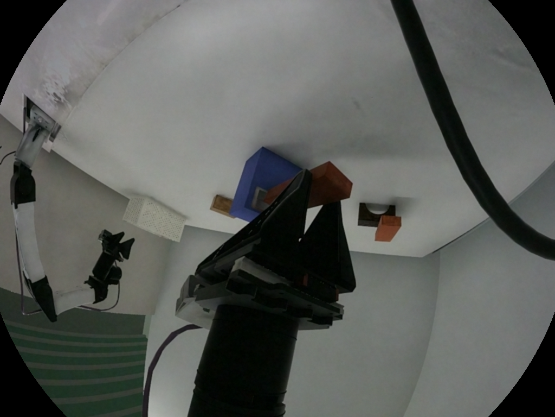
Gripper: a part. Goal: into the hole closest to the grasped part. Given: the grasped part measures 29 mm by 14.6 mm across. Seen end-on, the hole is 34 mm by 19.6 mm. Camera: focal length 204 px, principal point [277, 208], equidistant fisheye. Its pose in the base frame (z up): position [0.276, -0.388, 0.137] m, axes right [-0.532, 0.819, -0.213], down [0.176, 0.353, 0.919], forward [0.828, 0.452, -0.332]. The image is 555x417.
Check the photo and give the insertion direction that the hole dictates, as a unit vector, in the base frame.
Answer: [1.00, 0.00, 0.00]
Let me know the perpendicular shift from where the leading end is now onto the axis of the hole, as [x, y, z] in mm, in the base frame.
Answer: [0.0, -3.4, 1.8]
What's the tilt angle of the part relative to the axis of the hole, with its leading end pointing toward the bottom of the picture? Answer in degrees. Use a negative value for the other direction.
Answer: -1
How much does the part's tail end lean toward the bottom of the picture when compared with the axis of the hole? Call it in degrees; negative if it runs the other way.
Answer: 1
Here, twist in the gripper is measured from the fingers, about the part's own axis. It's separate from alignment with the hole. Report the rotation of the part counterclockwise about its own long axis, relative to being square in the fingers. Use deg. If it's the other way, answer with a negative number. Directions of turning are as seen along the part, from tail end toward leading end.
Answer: 2
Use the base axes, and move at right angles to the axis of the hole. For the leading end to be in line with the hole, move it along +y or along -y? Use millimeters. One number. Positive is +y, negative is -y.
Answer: -3.4
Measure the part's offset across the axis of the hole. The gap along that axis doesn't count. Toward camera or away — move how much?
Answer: 3.8 mm toward the camera.
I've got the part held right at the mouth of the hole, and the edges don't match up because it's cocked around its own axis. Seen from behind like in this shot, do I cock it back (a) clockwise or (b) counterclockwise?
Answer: b
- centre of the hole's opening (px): [270, 203]
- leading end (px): [276, 202]
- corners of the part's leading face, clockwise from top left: [268, 189], [288, 203], [284, 215], [262, 201]
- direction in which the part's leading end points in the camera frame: [-0.54, 0.17, 0.83]
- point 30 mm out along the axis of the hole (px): [286, 197]
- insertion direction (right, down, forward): [-0.53, 0.18, 0.83]
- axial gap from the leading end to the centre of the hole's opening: 4.9 mm
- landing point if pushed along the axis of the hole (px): [273, 203]
